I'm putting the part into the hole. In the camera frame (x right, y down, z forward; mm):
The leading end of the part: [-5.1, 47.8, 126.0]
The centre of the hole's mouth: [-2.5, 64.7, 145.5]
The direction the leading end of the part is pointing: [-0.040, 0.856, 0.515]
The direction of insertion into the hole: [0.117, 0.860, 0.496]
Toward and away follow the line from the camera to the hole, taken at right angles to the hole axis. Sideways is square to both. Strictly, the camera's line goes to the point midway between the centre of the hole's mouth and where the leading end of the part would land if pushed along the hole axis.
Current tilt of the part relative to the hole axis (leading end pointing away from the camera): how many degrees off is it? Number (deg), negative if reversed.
2.8
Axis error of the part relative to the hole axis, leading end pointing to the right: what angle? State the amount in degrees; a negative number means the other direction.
-8.6
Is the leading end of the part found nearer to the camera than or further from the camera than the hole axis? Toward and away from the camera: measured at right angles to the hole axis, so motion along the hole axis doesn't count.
nearer
